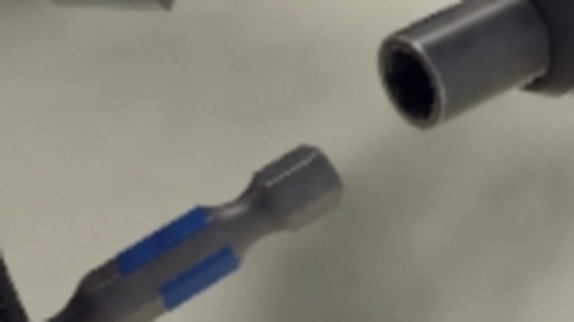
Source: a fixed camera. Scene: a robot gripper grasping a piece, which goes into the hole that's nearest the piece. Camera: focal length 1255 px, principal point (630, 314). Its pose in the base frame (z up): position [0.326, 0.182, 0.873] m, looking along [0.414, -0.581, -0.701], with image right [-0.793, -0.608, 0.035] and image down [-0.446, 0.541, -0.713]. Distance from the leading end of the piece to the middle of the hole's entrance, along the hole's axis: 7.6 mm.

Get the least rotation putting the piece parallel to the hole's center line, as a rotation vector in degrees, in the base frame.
[15, -2, 11]

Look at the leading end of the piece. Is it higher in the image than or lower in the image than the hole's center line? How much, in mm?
lower, 3.9 mm

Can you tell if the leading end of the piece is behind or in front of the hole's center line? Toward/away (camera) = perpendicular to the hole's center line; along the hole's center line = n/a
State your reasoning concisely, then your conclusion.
Leading end at (330, 168), hole at (409, 84)
Gap along the axis ≈ 7.6 mm
Pushed straight in, it lands at (388, 139)
Its miss has a component of 44.0 px away from the viewer
Scale that way ≈ 5.09 px/mm
Offset = 44.0 / 5.09 = 8.6 mm
Answer: behind

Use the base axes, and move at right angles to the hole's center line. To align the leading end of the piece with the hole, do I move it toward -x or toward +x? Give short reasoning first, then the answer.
Move toward the bottom of the picture ≈ -3.9 mm, along [-0.64, 0.08, -0.76]
Move away from the viewer ≈ -8.7 mm, along [0.76, -0.03, -0.65]
x: -3.9 × -0.64 + -8.7 × 0.76 = -4.1 mm
Answer: -x

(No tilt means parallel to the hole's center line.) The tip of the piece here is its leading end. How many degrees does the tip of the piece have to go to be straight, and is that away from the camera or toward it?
18°, away from the camera

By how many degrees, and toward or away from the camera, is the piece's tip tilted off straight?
18 degrees, toward the camera.

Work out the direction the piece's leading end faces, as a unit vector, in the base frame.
[-0.25, -0.94, 0.22]

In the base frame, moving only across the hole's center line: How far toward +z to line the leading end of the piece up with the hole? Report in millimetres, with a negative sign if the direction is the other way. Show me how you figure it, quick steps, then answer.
Move toward the bottom of the picture ≈ -3.9 mm, along [-0.64, 0.08, -0.76]
Move away from the viewer ≈ -8.7 mm, along [0.76, -0.03, -0.65]
z: -3.9 × -0.76 + -8.7 × -0.65 = 8.6 mm
Answer: 8.6

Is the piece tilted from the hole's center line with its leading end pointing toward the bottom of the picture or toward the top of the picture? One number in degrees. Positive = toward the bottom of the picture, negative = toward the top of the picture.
-5

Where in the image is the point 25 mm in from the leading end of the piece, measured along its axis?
(109, 304)

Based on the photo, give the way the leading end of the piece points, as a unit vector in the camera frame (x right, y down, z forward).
[0.78, -0.55, 0.29]

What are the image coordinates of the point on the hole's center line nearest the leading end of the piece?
(348, 113)
